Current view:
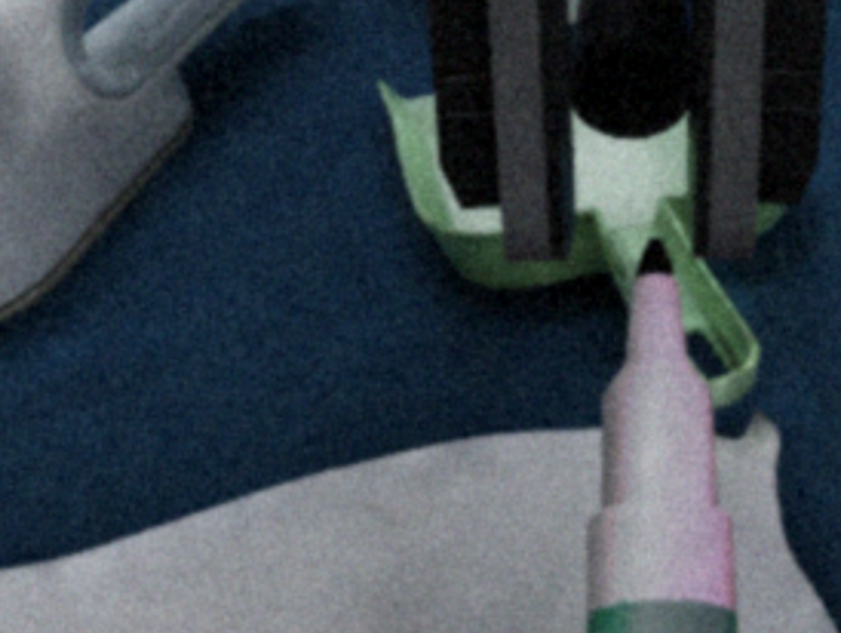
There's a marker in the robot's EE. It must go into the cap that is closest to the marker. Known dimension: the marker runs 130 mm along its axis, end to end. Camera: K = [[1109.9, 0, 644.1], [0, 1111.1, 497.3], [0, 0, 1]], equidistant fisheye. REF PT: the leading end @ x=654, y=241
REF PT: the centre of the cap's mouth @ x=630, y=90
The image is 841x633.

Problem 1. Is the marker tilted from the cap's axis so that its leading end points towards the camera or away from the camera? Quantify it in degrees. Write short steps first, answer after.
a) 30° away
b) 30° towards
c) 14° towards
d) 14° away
Leading end at x=654, y=241
30 mm back along its center line: x=659, y=486
If it were straight, that would be at x=656, y=449
The difference has a component of 45.1 px away from the camera
At about 6.03 px/mm, that's 45.1 / 6.03 = 7.5 mm
Its back end leans asin(7.5 / 30) = 14° that way, so its leading end points towards the camera
=> c
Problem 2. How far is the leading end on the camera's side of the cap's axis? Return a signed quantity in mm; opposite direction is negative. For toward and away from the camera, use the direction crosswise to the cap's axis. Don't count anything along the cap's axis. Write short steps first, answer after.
Leading end at x=654, y=241, cap at x=630, y=90
Gap along the axis ≈ 22.4 mm
Pushed straight in, it lands at x=653, y=127
Its miss has a component of 36.5 px away from the camera
Scale that way ≈ 6.37 px/mm
Offset = 36.5 / 6.37 = 5.7 mm
=> -5.7
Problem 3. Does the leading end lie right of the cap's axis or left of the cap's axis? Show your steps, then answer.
Leading end at x=654, y=241, cap at x=630, y=90
Gap along the axis ≈ 22.4 mm
Pushed straight in, it lands at x=653, y=127
Its miss has a component of 22.8 px right
Scale that way ≈ 7.9 px/mm
Offset = 22.8 / 7.9 = 2.9 mm
=> right
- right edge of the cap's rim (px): x=680, y=90
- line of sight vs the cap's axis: 34°
